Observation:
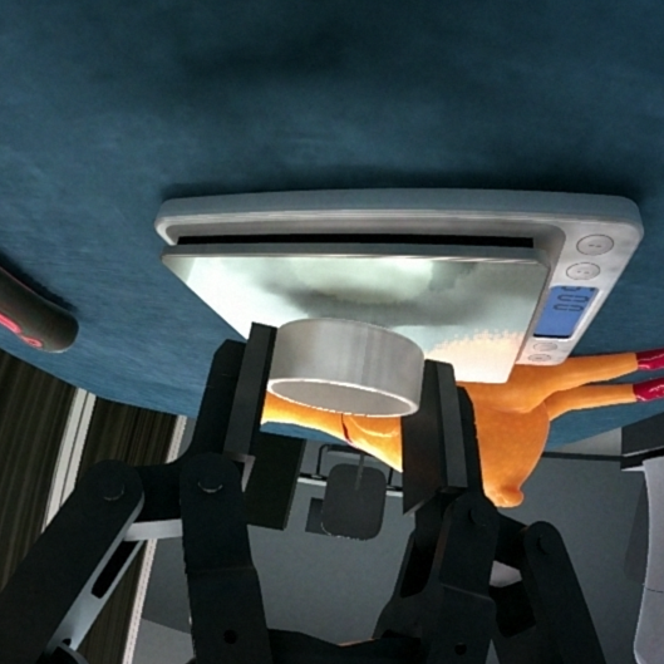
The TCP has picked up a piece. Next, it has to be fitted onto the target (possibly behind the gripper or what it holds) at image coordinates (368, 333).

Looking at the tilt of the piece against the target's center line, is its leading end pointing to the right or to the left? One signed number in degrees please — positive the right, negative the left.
0.4
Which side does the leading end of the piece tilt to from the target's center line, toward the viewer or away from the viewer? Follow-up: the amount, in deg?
0.5° toward
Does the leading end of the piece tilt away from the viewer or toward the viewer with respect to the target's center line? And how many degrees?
0.5° toward
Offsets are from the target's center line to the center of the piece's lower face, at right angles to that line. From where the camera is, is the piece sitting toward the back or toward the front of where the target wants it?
front
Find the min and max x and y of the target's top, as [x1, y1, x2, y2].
[152, 255, 556, 384]
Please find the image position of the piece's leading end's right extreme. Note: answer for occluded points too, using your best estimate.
(423, 354)
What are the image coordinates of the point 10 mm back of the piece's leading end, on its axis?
(343, 379)
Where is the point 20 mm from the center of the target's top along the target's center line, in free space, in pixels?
(359, 395)
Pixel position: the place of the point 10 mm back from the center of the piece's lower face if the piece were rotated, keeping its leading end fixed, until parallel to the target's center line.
(343, 379)
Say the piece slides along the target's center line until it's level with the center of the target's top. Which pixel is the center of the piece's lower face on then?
(354, 307)
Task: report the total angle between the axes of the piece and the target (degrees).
0.7
